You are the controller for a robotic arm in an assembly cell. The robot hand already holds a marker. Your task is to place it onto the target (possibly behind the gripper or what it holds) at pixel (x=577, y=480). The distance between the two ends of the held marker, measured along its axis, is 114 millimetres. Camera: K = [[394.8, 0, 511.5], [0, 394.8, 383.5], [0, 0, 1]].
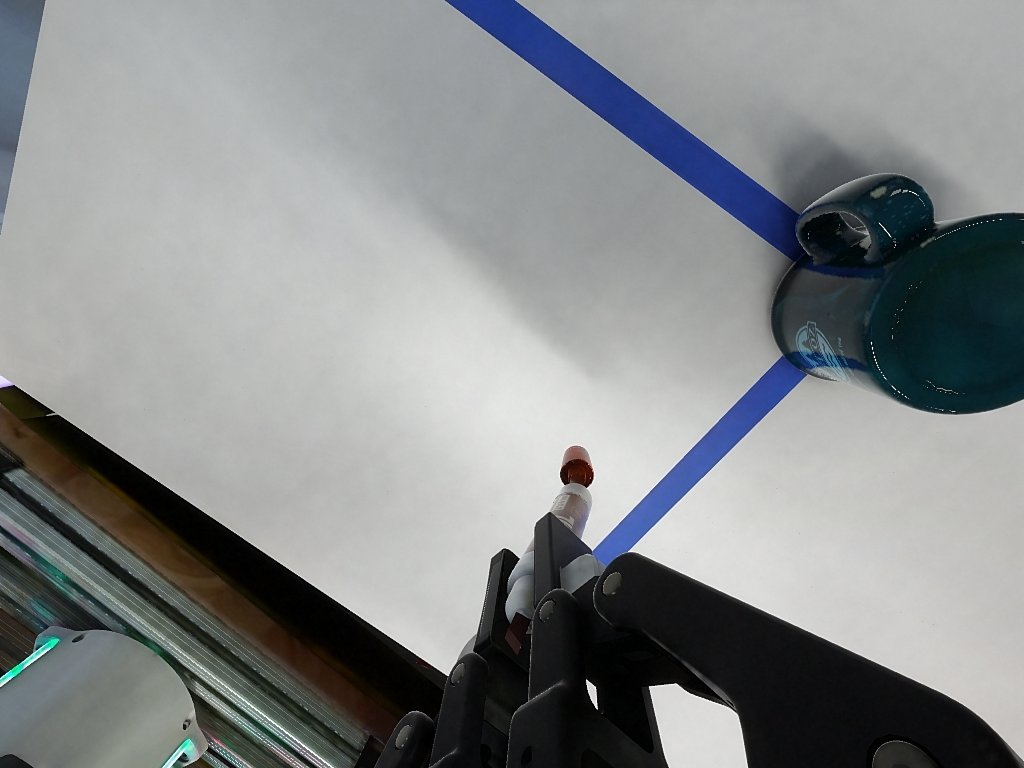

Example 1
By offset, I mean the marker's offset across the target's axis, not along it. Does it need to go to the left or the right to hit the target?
right
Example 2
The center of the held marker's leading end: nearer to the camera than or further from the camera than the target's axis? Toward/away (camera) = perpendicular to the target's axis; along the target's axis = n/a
Further
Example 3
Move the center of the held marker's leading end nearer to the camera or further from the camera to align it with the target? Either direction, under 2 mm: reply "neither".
Nearer
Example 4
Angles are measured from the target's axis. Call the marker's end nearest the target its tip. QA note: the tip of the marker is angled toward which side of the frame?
Right
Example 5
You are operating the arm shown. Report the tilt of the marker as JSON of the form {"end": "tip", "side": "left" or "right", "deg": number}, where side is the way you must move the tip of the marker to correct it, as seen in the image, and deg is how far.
{"end": "tip", "side": "left", "deg": 8}
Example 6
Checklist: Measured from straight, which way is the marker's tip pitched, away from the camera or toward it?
The tip is pitched 14° away from the camera.
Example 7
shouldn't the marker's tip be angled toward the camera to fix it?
yes
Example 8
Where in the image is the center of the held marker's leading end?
(575, 499)
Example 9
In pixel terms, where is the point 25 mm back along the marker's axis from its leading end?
(567, 516)
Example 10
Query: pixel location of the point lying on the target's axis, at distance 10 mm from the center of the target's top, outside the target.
(577, 490)
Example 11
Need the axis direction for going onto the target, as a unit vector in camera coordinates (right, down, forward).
[0.15, -0.26, 0.95]
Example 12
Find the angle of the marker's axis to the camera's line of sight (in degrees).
19
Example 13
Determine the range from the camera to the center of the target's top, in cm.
21.6 cm
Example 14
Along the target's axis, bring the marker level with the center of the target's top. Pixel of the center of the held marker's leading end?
(575, 494)
